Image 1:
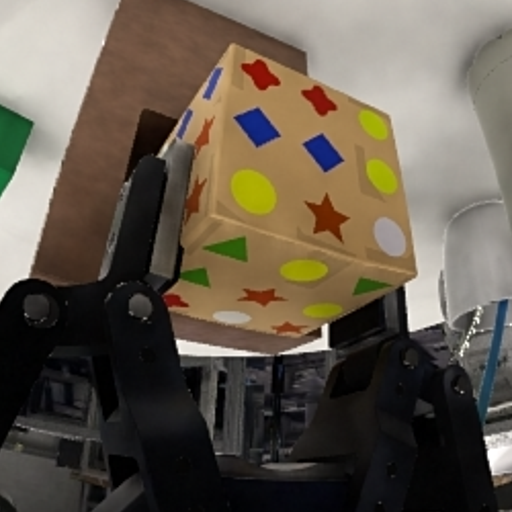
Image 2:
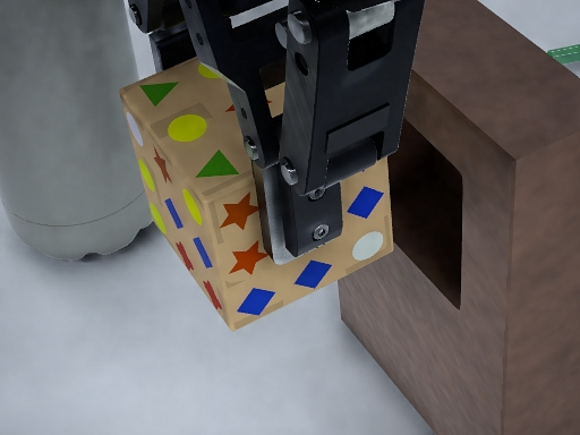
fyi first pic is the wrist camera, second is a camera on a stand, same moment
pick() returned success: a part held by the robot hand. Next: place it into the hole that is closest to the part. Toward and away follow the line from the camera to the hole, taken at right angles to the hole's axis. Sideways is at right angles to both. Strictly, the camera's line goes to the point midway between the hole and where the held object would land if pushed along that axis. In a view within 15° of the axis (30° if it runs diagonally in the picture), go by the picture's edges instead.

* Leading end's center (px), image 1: [222, 246]
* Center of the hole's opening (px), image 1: [201, 190]
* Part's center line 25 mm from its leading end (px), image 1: [262, 210]
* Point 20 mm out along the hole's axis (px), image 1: [224, 164]
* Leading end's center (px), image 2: [342, 134]
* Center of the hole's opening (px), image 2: [406, 191]
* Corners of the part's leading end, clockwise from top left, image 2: [287, 16], [387, 114], [397, 251], [305, 150]
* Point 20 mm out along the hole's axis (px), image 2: [351, 216]
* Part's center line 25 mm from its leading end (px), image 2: [267, 169]
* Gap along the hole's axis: 20 mm
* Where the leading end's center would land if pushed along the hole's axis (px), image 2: [400, 109]
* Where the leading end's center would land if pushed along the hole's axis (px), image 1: [197, 266]
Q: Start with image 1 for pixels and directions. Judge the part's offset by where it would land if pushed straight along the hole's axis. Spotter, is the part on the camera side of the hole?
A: Yes
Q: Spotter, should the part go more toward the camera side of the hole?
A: No
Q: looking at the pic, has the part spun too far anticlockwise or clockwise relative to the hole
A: clockwise
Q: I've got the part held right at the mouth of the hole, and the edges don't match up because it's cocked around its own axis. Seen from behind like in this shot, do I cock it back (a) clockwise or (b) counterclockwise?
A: b
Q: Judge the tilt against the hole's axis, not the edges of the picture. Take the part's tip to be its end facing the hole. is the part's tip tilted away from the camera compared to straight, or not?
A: no
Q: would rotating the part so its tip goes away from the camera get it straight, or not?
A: yes
